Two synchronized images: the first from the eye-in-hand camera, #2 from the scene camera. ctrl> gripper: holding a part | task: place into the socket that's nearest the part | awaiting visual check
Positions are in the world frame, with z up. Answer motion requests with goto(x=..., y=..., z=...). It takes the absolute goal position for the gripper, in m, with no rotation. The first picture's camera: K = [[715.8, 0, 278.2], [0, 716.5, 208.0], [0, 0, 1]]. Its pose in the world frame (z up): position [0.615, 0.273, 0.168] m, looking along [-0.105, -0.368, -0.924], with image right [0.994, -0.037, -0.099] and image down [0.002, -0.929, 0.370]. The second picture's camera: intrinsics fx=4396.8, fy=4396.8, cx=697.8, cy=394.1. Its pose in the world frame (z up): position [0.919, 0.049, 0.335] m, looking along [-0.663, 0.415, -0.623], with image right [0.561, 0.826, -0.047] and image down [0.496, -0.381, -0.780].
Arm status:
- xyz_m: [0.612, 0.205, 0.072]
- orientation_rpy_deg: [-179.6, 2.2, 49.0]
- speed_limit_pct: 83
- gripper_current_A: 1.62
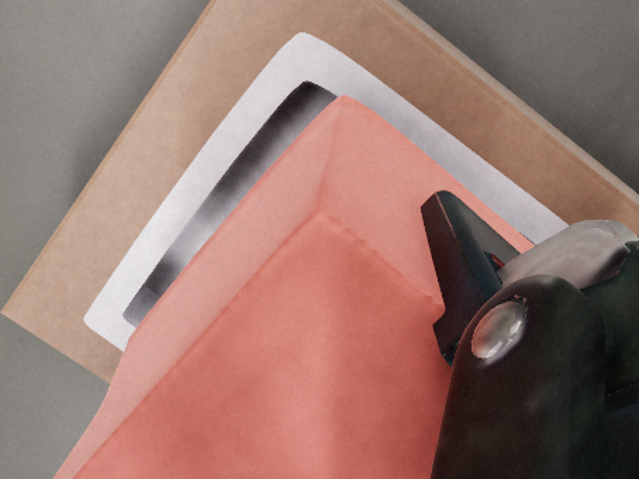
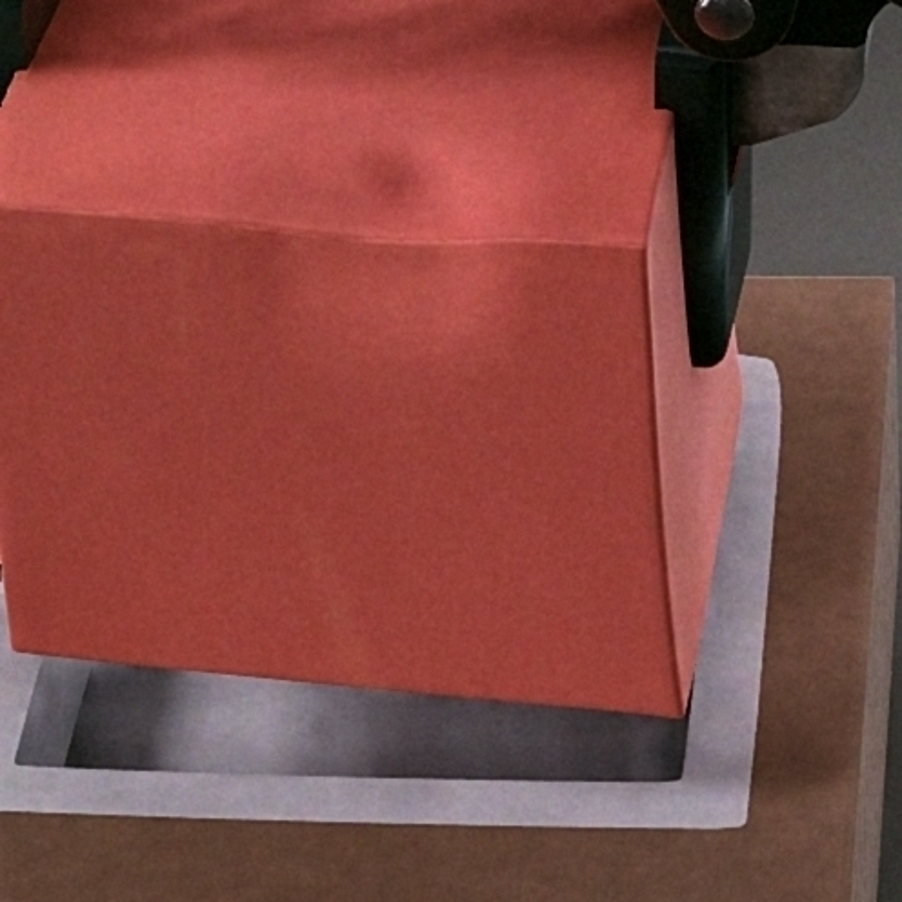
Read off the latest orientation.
[-179.6, 2.2, 49.0]
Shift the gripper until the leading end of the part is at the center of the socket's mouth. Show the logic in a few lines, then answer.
Now at [0.612, 0.205, 0.072]
Move by [-0.005, 0.000, -0.012]
x: 0.612 - 0.005 = 0.607
y: 0.205 + 0.000 = 0.205
z: 0.072 - 0.012 = 0.060
=> goto(x=0.607, y=0.205, z=0.060)
